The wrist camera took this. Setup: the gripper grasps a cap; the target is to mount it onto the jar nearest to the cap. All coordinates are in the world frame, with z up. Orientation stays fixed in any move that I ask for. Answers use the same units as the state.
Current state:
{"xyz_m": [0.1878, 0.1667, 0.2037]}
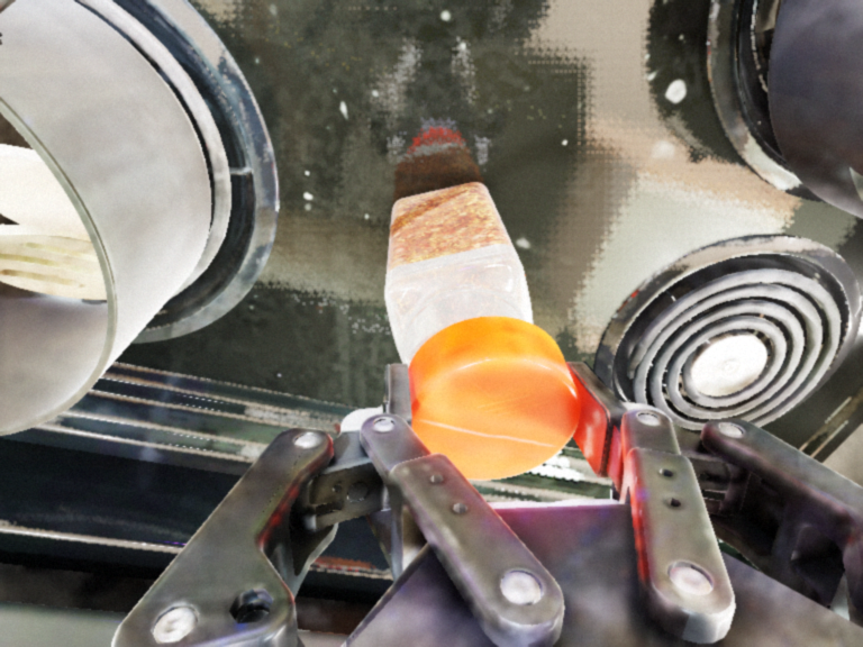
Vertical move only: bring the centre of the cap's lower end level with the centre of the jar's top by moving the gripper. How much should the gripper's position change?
[0.0000, 0.0000, -0.0061]
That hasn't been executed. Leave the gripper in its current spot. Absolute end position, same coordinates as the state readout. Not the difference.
[0.1878, 0.1667, 0.2037]
